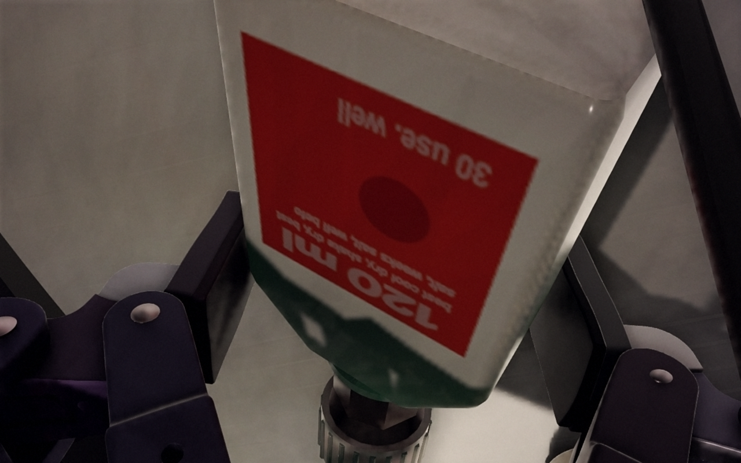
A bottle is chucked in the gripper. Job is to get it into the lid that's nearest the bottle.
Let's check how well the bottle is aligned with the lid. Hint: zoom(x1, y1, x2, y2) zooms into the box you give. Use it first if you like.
zoom(180, 53, 590, 463)
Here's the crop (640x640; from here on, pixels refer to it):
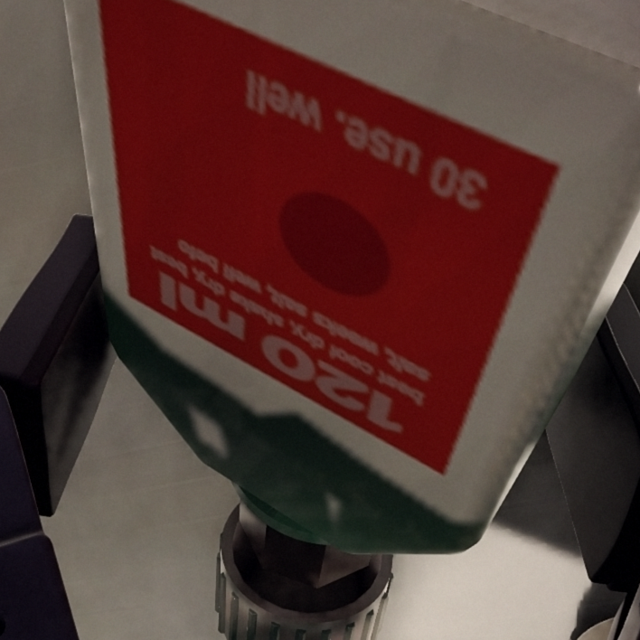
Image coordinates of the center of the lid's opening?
(307, 546)
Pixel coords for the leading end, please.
(311, 518)
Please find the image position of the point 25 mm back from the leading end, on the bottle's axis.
(325, 439)
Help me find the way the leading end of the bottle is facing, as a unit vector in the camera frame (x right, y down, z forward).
[-0.07, 0.68, 0.73]
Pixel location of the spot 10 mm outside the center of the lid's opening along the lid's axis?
(312, 510)
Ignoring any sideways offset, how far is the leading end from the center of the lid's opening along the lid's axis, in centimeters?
0.57 cm
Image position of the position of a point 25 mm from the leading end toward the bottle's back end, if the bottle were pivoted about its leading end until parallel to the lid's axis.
(326, 417)
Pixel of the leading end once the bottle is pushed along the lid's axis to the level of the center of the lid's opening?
(308, 539)
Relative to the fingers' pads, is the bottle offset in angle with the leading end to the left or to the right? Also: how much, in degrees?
0.3° right
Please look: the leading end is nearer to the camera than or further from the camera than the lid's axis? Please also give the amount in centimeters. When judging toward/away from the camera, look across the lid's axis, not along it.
0.16 cm further
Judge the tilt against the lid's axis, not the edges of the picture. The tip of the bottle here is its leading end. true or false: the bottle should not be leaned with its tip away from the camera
true
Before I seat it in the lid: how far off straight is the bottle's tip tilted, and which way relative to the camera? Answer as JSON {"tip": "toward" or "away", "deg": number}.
{"tip": "away", "deg": 10.1}
